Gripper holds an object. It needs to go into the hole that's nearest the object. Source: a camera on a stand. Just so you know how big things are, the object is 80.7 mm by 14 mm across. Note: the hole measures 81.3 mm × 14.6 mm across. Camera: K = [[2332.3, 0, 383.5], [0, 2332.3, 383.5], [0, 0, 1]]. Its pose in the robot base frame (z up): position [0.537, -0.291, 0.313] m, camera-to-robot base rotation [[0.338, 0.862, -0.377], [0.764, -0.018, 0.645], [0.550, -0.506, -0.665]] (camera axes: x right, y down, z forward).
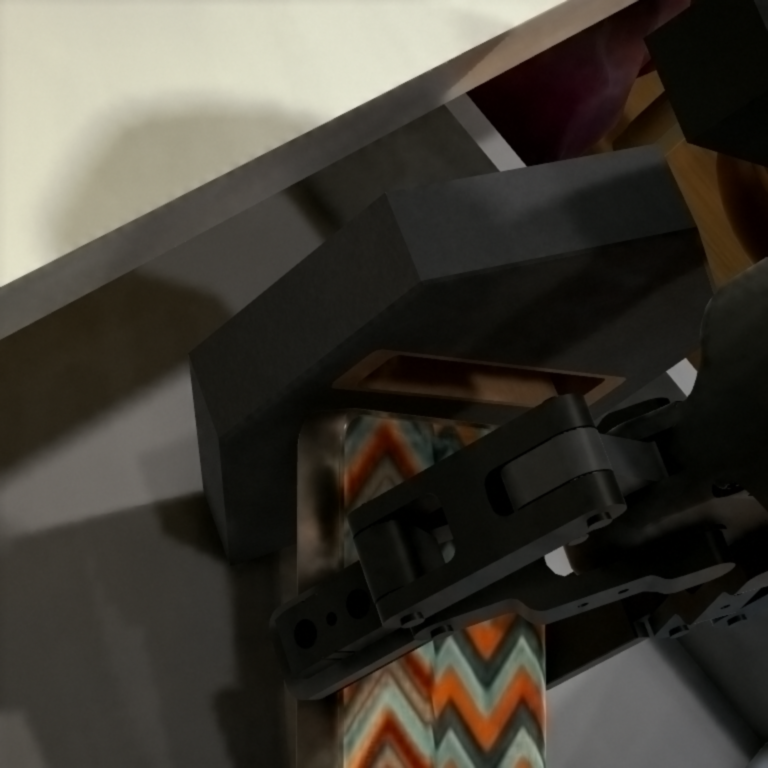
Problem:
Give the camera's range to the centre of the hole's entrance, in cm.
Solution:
56.2 cm

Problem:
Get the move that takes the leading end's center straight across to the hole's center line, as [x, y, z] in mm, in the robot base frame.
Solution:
[0.0, 12.4, 11.2]

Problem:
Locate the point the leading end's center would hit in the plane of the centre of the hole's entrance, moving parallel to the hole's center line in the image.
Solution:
(421, 407)

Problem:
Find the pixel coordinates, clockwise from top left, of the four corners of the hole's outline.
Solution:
(352, 386), (395, 354), (607, 378), (566, 407)

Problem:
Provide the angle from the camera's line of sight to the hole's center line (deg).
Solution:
69

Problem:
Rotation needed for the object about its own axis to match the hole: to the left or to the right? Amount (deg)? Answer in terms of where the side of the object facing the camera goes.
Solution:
3 degrees left

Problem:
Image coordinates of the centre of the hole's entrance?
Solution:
(486, 382)

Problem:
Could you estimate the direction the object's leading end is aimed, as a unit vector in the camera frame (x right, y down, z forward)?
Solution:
[0.00, -0.99, 0.11]

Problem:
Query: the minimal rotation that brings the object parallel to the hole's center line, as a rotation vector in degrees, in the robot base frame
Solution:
[0, -26, 5]

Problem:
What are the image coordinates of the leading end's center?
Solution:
(426, 419)

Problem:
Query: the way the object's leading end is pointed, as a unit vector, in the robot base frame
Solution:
[-0.90, 0.09, 0.43]

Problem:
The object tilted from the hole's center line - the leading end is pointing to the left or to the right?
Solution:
right

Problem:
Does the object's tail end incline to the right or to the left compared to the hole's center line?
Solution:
left

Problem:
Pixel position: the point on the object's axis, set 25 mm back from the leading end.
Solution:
(426, 524)

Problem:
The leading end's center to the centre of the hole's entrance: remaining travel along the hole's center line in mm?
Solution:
3.5 mm

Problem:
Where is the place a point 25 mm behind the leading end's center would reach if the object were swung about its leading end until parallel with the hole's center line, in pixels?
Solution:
(462, 511)

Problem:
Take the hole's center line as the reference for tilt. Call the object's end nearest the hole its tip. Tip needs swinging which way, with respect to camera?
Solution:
Away from the camera.

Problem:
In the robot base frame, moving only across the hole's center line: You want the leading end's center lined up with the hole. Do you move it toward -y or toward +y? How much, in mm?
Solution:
12.4 mm +y
